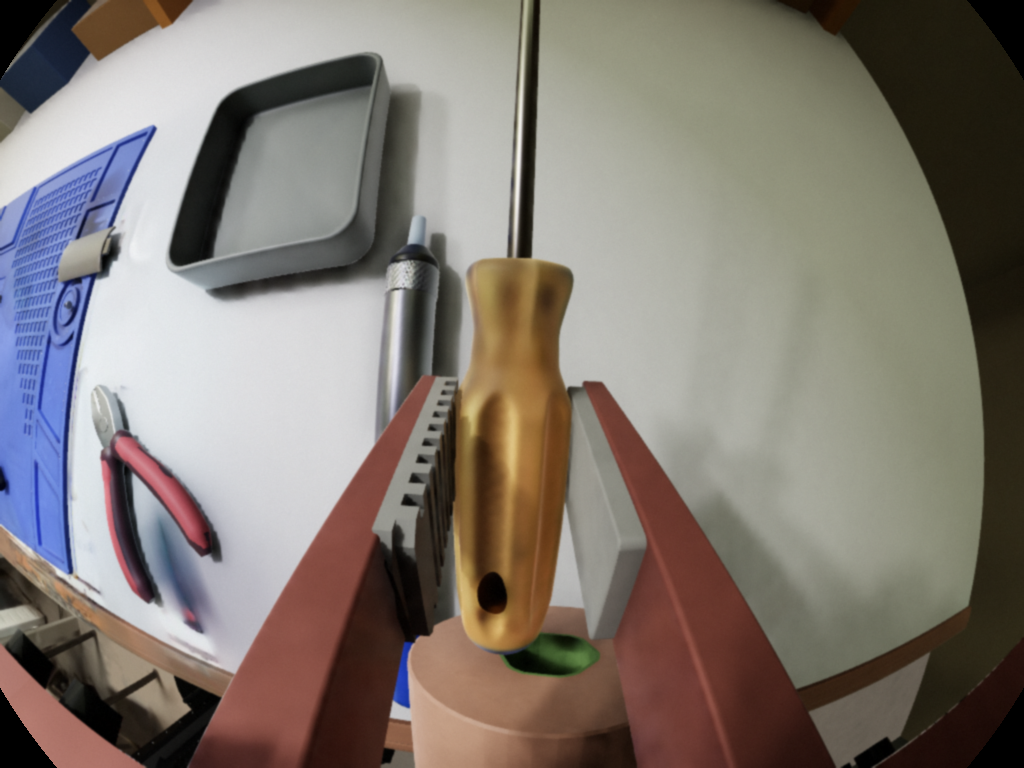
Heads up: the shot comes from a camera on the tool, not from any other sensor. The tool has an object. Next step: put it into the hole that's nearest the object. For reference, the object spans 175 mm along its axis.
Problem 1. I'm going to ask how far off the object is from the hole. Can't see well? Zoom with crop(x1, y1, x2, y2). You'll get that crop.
crop(240, 340, 660, 760)
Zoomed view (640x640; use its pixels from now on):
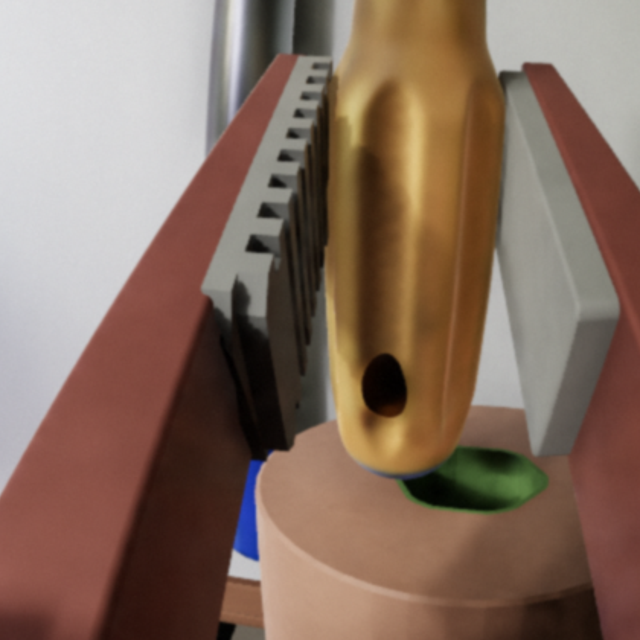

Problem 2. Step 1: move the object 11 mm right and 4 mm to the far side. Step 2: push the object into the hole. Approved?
Not yet. Swing the object's tail end 17 degrees to the far side, pivoting on its leading end. Then make that move, and slide it straight in.
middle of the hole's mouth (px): (470, 476)
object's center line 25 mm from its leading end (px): (405, 313)
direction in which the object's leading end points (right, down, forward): [-0.05, 0.99, 0.13]
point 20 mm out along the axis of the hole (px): (476, 358)
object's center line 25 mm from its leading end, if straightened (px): (403, 294)
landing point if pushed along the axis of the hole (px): (397, 484)
